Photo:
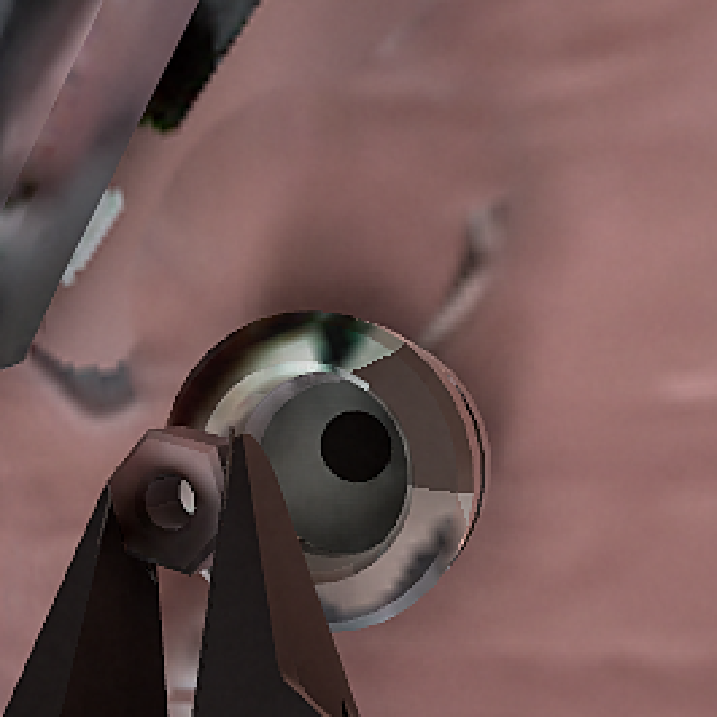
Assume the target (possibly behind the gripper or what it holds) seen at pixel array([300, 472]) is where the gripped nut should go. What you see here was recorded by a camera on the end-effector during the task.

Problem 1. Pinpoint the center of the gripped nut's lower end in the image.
(205, 491)

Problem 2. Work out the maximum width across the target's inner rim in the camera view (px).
221 px

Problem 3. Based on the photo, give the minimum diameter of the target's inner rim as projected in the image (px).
206 px

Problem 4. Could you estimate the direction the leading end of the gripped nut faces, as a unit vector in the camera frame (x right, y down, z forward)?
[0.44, 0.02, 0.90]

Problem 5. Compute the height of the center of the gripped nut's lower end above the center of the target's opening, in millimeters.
5 mm

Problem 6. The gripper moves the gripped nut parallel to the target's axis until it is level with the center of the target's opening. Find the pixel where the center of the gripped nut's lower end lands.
(223, 486)

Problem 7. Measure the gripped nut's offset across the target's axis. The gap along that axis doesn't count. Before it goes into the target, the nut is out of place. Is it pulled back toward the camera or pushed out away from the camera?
Pushed out

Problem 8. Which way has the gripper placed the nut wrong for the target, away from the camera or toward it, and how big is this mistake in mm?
Away from the camera, 10 mm.

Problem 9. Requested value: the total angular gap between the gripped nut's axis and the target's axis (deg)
1°
